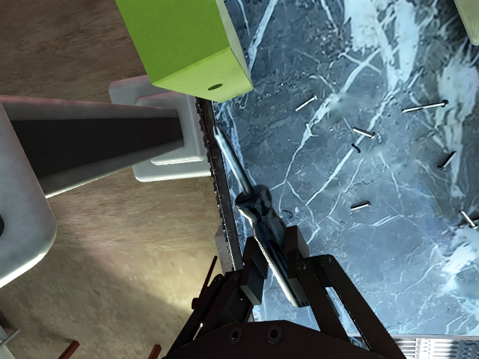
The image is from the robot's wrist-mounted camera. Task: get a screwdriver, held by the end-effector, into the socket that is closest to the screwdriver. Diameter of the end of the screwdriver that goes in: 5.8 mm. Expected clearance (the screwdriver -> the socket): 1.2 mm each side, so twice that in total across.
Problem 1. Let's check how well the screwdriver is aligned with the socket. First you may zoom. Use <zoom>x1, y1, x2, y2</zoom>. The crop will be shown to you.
<zoom>160, 60, 280, 180</zoom>
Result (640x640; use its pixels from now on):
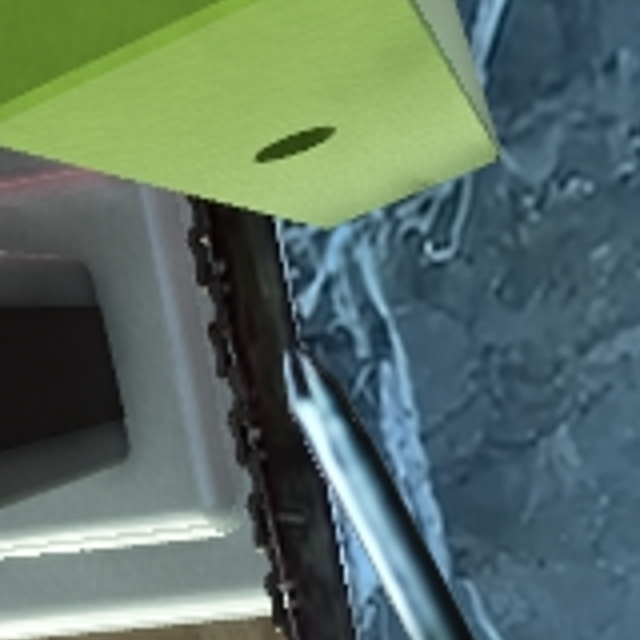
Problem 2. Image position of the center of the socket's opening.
(295,144)
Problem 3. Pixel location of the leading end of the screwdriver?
(288,345)
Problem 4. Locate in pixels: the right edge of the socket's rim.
(336,129)
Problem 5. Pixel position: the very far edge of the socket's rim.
(297,154)
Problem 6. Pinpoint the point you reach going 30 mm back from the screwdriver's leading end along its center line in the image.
(433,620)
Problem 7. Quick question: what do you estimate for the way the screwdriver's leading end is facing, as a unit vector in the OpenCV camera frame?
[-0.45, -0.86, -0.24]
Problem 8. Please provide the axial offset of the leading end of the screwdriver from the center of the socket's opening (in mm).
16.6 mm
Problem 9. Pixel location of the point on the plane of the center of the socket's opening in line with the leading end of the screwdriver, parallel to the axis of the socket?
(220,165)
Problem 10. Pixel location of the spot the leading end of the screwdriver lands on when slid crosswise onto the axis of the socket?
(358,321)
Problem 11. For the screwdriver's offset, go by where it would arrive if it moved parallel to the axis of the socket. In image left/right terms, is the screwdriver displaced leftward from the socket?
Yes
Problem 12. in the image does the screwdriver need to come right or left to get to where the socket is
right
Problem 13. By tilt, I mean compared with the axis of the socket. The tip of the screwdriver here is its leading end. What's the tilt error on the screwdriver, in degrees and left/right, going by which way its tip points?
7° left
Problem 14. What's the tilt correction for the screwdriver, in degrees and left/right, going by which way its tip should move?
7° right
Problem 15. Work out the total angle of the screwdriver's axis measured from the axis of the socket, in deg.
7°
